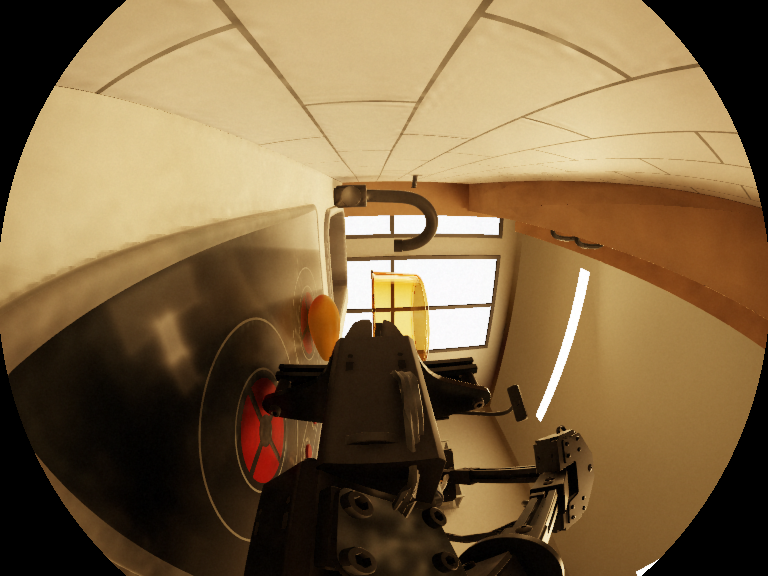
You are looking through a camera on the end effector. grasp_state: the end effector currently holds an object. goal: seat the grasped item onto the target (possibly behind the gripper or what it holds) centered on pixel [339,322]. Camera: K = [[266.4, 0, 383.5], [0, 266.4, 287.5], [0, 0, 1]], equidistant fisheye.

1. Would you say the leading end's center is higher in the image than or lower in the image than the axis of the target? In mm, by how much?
1.7 mm lower
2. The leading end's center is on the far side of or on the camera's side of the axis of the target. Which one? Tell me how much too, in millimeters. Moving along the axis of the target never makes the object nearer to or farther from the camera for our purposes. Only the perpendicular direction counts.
Can't tell exactly from this view: probably between 10.0 mm to the camera's side and 17.0 mm to the far side. I'd look again from closer, or from another side.
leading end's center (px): x=372, y=323
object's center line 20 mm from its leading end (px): x=397, y=322
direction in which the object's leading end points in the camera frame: [-1.00, 0.03, -0.05]
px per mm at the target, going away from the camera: 0.2
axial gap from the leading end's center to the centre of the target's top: 26.5 mm
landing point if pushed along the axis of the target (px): x=339, y=324
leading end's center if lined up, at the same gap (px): x=372, y=321
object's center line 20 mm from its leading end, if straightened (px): x=397, y=322
